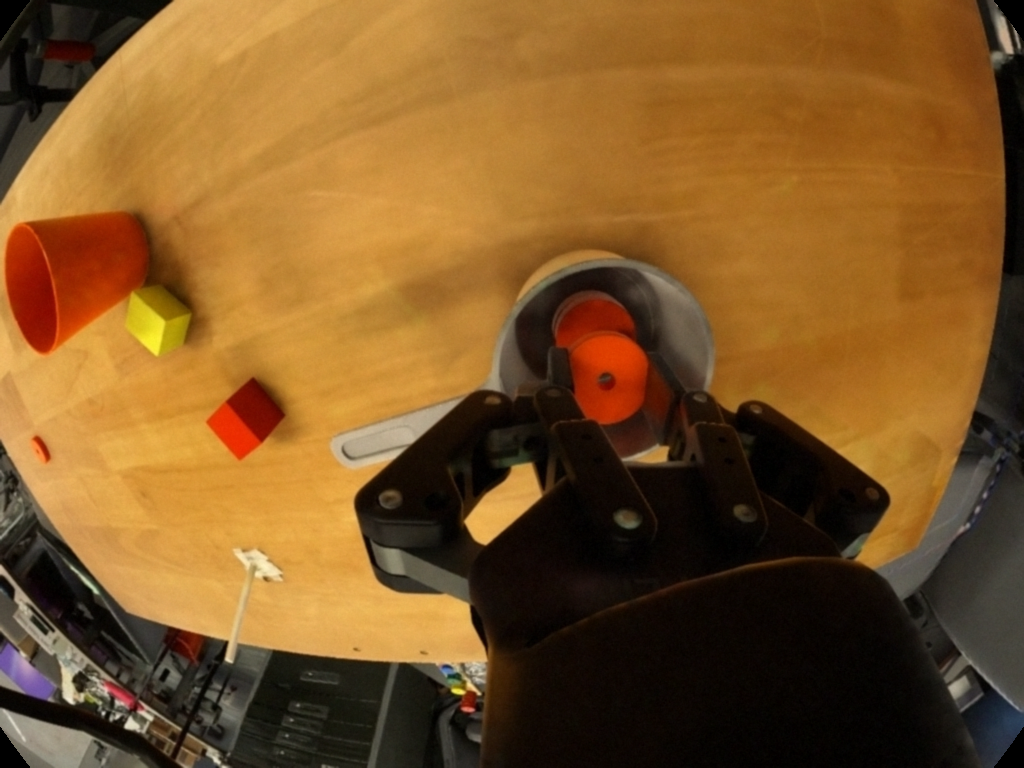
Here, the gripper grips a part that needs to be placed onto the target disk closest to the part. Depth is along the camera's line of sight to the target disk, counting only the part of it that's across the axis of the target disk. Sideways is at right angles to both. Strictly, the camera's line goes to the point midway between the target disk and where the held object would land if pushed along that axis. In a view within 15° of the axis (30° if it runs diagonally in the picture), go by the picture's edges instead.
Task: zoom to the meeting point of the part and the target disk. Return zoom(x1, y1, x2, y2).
zoom(490, 250, 710, 470)
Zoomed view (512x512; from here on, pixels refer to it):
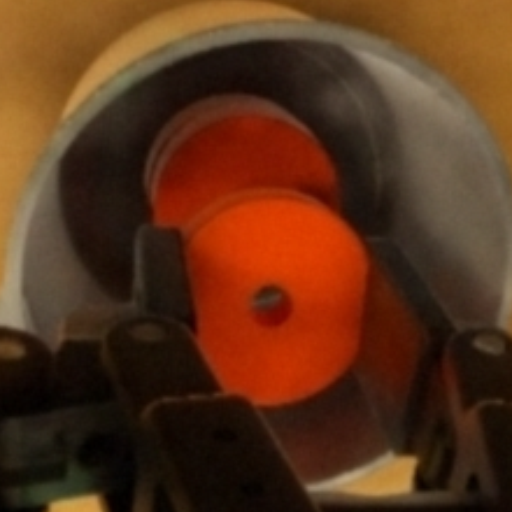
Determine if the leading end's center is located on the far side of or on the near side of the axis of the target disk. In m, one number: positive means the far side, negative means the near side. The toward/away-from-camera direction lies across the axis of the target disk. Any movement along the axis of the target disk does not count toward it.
0.0069
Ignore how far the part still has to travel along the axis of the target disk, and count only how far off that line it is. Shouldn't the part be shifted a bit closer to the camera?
Yes
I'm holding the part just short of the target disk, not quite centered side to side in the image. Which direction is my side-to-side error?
Leftward.
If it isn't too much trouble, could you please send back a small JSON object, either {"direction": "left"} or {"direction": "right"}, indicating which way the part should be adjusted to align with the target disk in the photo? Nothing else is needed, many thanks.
{"direction": "right"}
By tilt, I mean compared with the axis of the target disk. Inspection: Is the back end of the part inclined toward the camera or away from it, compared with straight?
The back end is inclined 10° toward the camera.
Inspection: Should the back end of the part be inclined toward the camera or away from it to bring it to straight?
The back end should be inclined 10° away from the camera.
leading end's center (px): (262,289)
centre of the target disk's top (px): (248,208)
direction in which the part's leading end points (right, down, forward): [0.02, -0.28, 0.96]
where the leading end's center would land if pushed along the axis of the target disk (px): (246,243)
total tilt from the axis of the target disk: 11 degrees
